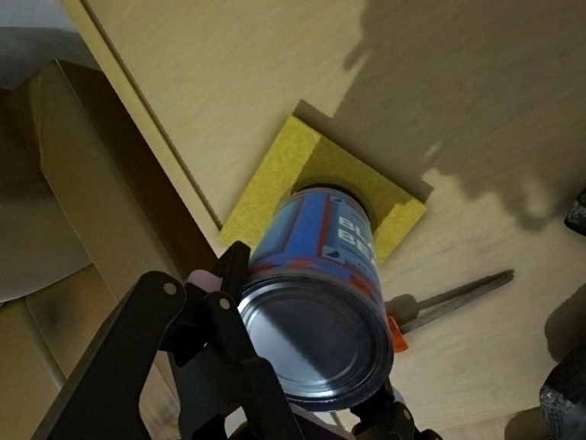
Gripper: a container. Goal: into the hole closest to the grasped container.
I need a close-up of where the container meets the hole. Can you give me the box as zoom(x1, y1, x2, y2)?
zoom(190, 150, 440, 400)
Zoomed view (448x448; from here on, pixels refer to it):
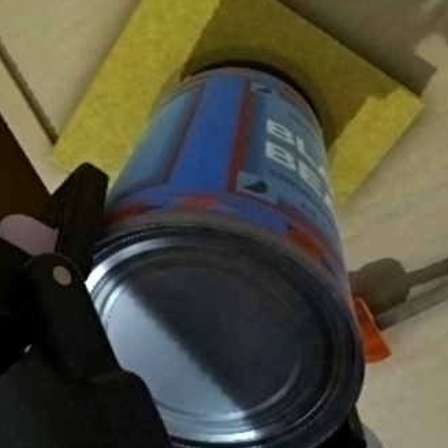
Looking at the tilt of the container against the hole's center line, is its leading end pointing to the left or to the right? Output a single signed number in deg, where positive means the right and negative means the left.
-5
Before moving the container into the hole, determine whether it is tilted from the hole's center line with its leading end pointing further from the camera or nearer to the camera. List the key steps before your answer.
If it were straight, the container would be seen about 17° from end-on
It's seen about 26° from end-on
Its tail end leans 26 - 17 = 9° further from the camera, so its leading end points nearer to the camera
Final answer: nearer
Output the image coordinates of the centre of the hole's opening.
(238, 140)
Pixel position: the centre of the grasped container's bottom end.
(233, 151)
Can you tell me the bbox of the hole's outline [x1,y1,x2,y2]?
[159, 59, 321, 216]
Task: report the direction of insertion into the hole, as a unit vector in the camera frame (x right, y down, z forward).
[0.19, -0.22, 0.96]
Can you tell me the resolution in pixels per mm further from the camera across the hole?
2.1
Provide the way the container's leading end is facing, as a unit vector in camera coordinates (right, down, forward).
[0.16, -0.38, 0.91]
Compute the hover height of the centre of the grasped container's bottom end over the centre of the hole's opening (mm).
19.4 mm
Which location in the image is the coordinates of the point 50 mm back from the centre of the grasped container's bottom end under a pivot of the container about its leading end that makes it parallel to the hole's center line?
(218, 190)
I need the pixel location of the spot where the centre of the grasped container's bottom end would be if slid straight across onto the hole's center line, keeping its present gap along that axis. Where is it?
(234, 151)
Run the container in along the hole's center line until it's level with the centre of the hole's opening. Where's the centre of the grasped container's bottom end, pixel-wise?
(238, 139)
